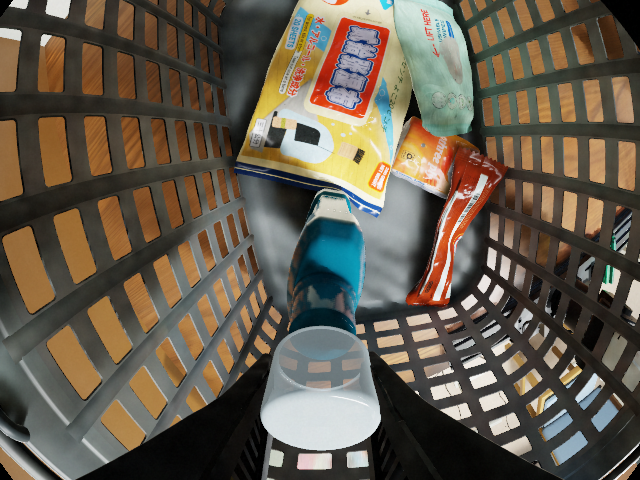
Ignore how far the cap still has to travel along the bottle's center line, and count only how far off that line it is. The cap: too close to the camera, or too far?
Too far

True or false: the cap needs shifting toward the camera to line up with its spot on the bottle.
True
